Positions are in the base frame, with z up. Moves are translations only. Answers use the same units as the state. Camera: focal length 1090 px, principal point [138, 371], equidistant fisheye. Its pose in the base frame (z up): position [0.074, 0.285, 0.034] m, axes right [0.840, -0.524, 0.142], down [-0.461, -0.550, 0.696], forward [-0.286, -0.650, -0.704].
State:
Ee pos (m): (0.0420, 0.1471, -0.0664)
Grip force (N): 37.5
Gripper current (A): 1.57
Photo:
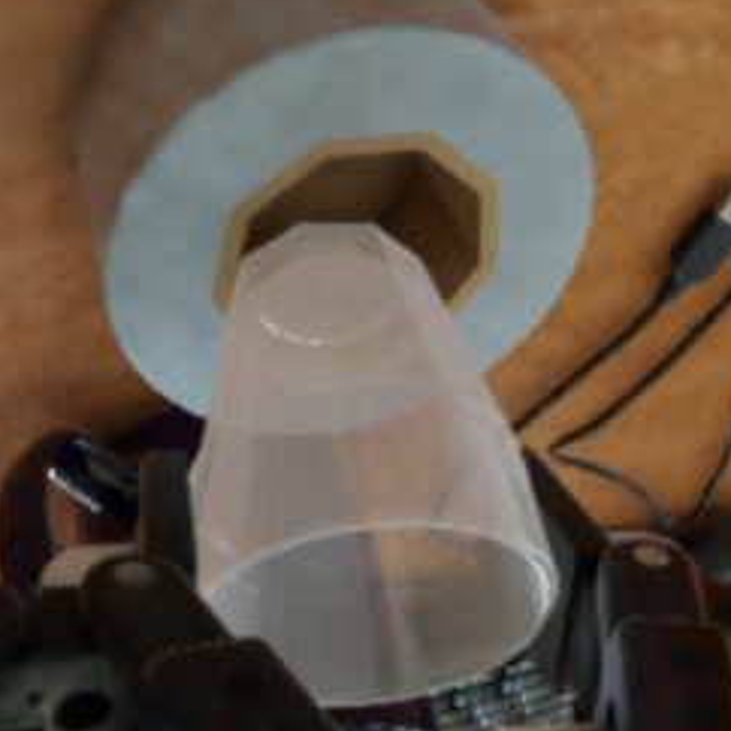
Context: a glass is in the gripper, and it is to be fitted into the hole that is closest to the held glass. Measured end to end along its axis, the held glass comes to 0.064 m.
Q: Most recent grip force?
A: 37.5 N

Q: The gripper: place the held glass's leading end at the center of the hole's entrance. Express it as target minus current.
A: (0.0073, -0.0053, -0.0087)
